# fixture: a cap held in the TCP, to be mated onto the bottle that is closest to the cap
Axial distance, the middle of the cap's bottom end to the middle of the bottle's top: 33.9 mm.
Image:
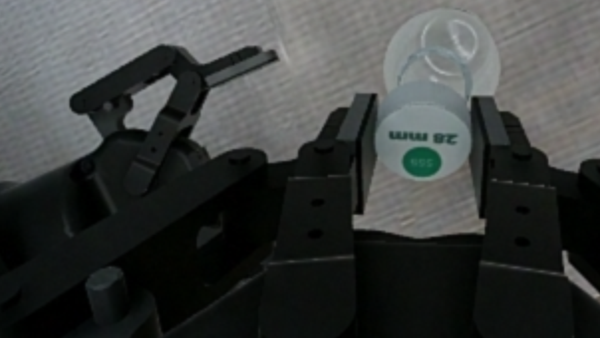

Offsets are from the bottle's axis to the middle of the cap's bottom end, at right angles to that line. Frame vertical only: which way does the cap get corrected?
Toward the top

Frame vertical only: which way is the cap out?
Toward the bottom

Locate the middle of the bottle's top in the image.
x=431, y=90

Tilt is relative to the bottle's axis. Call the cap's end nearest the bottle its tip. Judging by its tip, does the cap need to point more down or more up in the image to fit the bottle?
down

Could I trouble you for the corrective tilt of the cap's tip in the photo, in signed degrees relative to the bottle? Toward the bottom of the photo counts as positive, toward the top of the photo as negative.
+23°

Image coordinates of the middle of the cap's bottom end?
x=423, y=119

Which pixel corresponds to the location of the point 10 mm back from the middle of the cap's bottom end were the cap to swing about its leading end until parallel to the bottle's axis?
x=420, y=126

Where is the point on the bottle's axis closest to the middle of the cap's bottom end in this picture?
x=424, y=105

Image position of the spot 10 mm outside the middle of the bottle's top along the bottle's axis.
x=429, y=94

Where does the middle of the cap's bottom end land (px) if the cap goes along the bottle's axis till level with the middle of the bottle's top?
x=431, y=102
